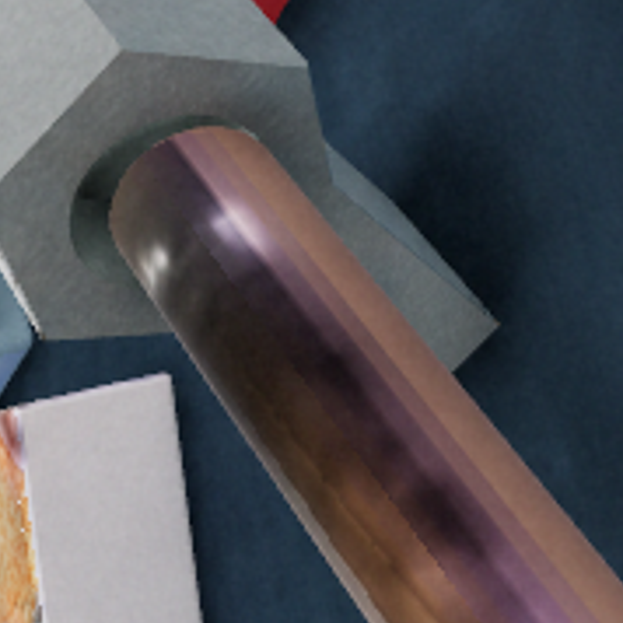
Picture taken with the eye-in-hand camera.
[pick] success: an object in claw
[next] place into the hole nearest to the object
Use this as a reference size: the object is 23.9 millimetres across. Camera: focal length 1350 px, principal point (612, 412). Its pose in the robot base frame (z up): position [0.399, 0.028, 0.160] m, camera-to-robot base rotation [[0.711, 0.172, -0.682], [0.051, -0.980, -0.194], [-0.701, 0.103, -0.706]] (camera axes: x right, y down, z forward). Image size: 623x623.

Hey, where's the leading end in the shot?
(192, 197)

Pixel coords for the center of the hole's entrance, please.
(175, 205)

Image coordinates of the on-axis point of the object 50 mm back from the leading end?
(374, 441)

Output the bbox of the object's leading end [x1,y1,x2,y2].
[105, 121, 274, 269]

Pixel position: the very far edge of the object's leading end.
(230, 249)

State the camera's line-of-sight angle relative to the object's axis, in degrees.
42.6°

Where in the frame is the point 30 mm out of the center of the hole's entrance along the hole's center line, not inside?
(278, 345)

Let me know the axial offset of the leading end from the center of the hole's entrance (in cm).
0.04 cm

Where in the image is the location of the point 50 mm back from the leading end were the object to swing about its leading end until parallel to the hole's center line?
(377, 443)

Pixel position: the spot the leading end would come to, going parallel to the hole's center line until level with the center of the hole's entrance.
(191, 196)

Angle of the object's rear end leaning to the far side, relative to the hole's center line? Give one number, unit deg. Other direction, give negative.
-0.9

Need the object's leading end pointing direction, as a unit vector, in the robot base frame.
[-0.86, 0.51, -0.01]

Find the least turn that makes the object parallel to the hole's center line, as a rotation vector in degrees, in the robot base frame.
[0, 1, -1]

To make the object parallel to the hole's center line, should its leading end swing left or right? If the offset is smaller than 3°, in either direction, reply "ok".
ok

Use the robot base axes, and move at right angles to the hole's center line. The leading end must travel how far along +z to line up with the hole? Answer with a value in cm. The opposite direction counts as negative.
0.19

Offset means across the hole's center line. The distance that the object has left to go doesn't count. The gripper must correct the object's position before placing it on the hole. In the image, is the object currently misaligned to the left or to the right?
To the right

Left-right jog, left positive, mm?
2.5 mm
